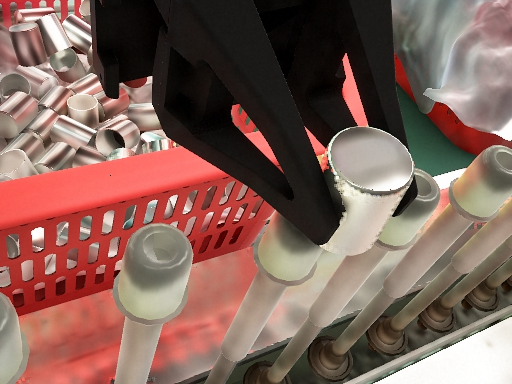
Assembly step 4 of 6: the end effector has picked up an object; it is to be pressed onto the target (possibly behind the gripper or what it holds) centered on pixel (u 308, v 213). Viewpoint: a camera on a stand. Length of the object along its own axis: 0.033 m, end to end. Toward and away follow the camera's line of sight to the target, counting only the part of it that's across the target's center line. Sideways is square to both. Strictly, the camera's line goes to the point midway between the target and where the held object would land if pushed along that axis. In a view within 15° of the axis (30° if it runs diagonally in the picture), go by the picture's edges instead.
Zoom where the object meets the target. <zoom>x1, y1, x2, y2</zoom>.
<zoom>220, 120, 430, 330</zoom>
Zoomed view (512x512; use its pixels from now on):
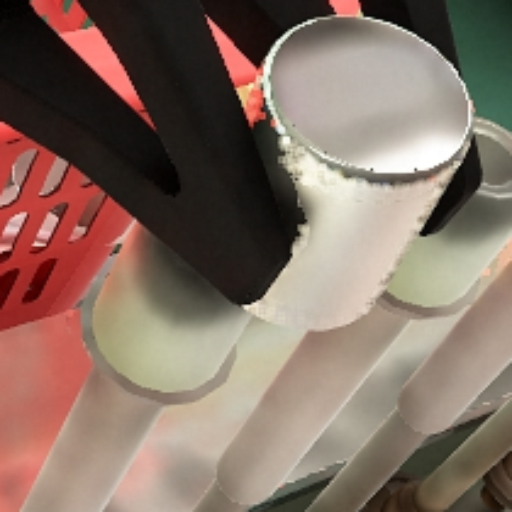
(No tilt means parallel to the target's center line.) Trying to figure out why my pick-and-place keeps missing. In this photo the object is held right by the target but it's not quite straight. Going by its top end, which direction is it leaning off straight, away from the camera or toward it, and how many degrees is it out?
Toward the camera, 5°
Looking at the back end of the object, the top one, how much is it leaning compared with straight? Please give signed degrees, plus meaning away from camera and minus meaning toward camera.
-5°
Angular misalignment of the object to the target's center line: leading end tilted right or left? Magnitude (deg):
right, 4 degrees
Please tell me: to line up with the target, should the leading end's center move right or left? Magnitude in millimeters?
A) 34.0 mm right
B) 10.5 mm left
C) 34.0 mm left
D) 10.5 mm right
B
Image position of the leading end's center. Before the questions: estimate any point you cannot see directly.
(295, 247)
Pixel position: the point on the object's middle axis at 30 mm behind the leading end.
(364, 103)
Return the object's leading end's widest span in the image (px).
195 px
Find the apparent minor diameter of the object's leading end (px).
151 px
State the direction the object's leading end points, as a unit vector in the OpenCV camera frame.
[-0.15, 0.60, 0.79]
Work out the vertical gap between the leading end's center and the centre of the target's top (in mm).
4.0 mm
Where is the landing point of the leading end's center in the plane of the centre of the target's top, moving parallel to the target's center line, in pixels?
(284, 264)
